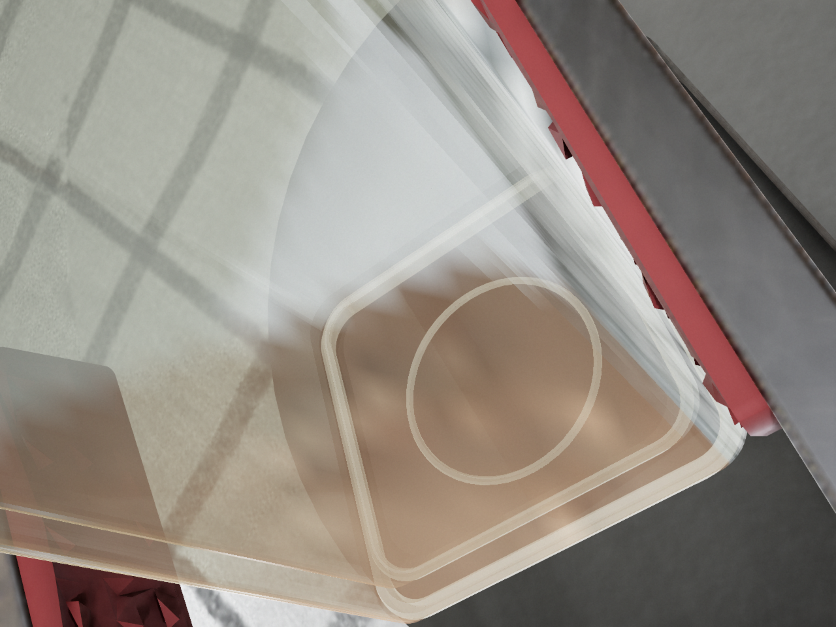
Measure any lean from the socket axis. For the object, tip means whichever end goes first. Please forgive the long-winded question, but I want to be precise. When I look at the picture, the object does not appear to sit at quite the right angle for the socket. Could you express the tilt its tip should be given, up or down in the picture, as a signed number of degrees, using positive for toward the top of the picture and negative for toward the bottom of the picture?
+15°
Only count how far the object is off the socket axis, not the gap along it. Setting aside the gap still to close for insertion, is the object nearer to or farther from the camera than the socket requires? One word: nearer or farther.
farther
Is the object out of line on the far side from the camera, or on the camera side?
On the far side from the camera, 4.4 mm.
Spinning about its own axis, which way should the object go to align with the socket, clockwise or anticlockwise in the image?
It should go anticlockwise.
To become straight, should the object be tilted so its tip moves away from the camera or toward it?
It should be tilted so its tip moves away from the camera.
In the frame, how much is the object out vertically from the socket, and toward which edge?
18.4 mm, toward the bottom edge
